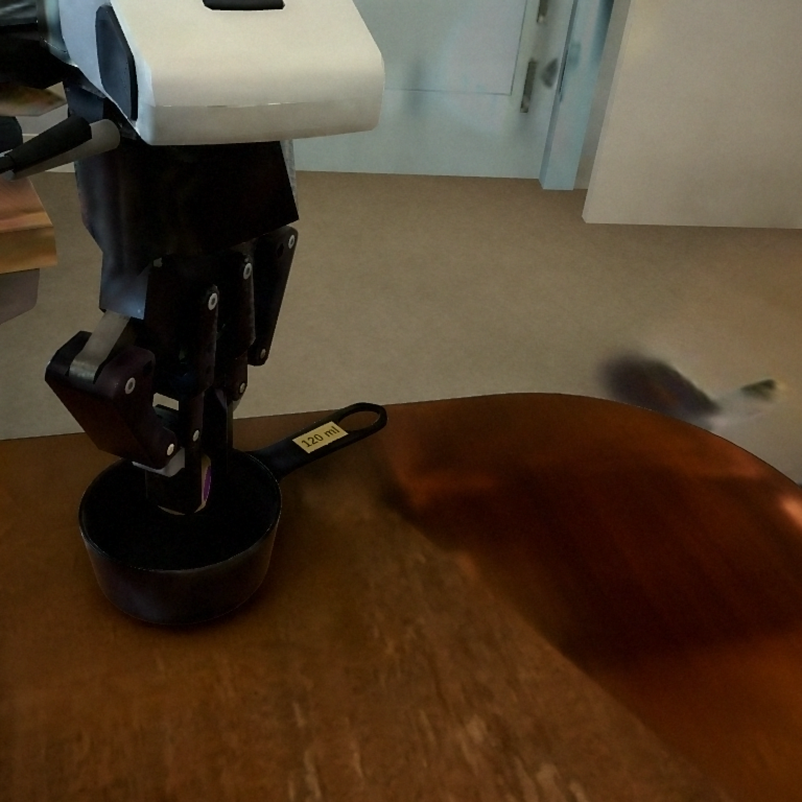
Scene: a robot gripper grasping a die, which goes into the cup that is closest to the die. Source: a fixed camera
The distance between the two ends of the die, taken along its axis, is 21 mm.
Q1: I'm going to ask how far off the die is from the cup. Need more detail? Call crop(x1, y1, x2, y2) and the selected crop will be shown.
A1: crop(20, 290, 420, 690)
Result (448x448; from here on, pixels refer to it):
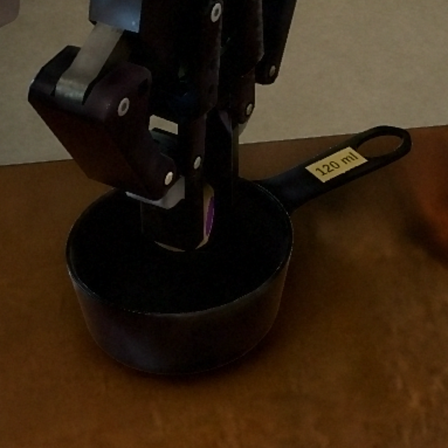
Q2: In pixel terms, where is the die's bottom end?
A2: (182,233)
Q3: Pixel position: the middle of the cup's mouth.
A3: (181,237)
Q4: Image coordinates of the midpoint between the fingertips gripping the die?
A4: (190,217)
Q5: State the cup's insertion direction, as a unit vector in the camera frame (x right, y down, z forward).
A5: [-0.10, 0.80, 0.59]
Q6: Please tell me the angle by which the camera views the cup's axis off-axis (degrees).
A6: 48°
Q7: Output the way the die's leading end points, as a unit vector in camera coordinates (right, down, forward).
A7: [-0.12, 0.79, 0.60]
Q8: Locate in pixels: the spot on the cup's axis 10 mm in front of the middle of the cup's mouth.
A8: (180,217)
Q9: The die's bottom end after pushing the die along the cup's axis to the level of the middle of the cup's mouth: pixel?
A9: (182,237)
